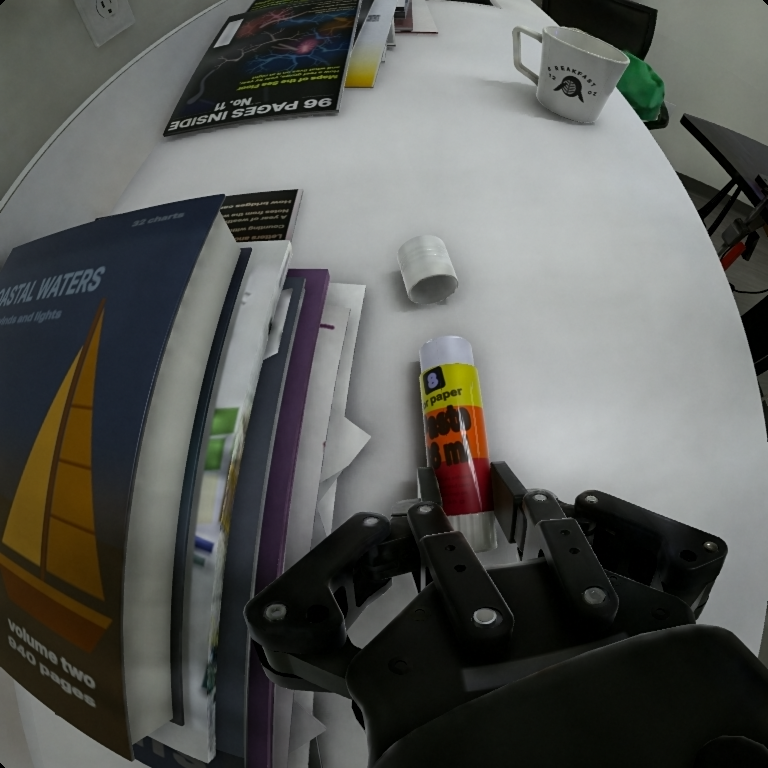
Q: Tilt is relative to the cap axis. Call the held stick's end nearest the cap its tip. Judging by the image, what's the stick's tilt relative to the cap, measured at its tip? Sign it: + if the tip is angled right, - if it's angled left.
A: 8°
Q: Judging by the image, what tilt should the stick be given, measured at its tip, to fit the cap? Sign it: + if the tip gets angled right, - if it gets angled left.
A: -8°
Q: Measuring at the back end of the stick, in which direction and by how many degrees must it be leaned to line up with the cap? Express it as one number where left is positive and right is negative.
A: -8°
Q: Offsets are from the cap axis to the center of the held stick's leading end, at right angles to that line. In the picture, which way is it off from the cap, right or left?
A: left
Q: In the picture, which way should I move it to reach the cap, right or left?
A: right
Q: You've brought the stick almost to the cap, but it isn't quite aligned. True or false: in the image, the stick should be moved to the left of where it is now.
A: False
